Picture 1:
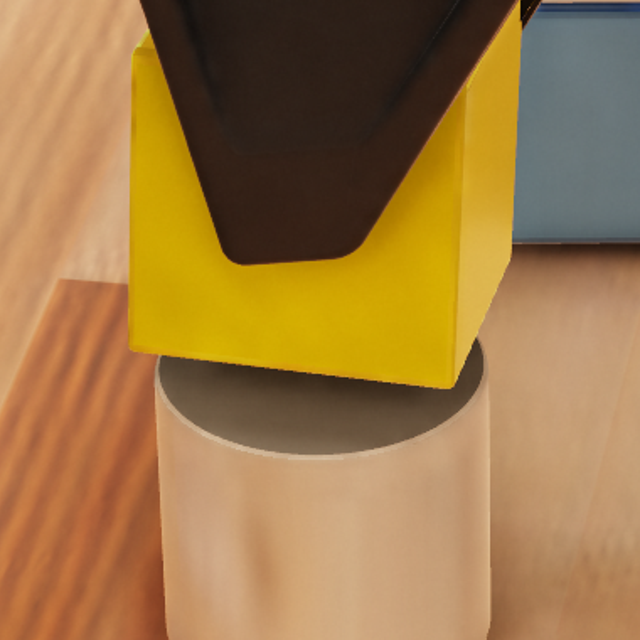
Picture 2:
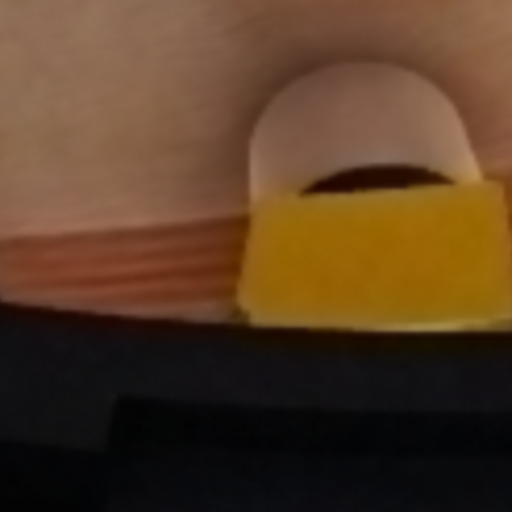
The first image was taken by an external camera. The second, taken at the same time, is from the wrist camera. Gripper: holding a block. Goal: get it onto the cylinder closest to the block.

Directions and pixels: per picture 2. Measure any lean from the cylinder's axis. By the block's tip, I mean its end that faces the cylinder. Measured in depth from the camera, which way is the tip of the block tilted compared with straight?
Away from the camera
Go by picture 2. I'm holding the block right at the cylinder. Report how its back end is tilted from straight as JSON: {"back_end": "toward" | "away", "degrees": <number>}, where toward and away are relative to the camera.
{"back_end": "toward", "degrees": 1.9}
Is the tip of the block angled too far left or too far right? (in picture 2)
Too far right
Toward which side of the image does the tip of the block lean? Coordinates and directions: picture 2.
Right
